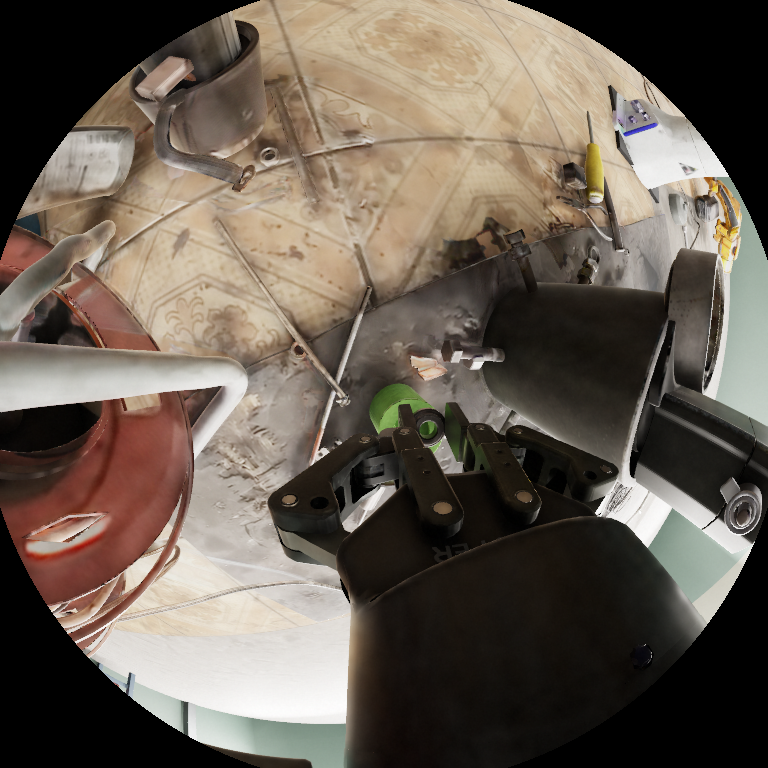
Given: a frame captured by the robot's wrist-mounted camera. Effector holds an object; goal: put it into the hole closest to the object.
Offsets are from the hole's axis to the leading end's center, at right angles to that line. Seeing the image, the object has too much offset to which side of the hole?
The right
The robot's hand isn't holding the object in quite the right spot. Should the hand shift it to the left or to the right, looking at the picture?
It should shift it to the left.
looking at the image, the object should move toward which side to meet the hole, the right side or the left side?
the left side
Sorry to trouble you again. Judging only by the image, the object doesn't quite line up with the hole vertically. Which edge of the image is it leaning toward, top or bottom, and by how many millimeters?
Top, 5.8 mm
